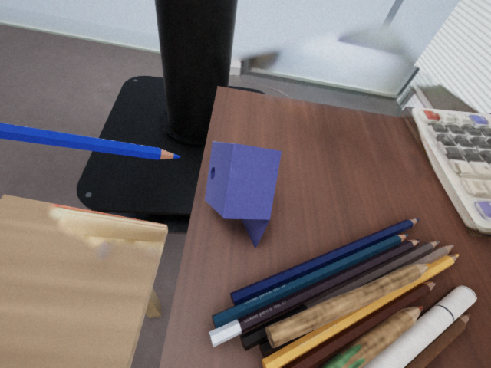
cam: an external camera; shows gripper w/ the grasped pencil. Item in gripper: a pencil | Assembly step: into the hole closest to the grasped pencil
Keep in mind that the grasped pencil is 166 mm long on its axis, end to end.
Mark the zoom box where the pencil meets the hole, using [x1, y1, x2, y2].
[130, 80, 260, 210]
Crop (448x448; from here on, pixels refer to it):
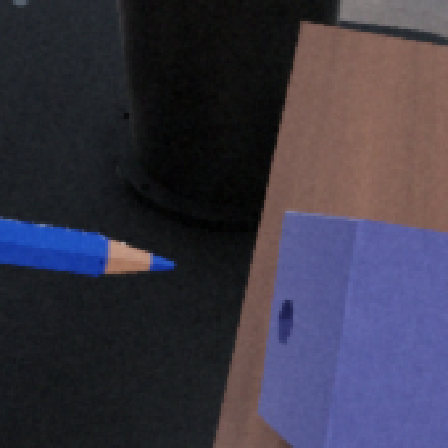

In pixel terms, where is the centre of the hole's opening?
[285, 322]

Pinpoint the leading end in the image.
[173, 265]

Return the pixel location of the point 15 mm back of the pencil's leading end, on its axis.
[79, 251]

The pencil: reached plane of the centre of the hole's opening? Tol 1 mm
no

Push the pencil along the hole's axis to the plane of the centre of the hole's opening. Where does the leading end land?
[278, 278]

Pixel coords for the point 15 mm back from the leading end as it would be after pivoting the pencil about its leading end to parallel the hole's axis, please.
[78, 253]

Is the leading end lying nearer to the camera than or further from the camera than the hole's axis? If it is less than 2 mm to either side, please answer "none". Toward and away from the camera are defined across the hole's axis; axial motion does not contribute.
further

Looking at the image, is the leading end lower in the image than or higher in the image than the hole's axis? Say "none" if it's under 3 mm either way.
higher

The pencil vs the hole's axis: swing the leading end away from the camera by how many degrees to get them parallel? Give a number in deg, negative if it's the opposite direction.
-3
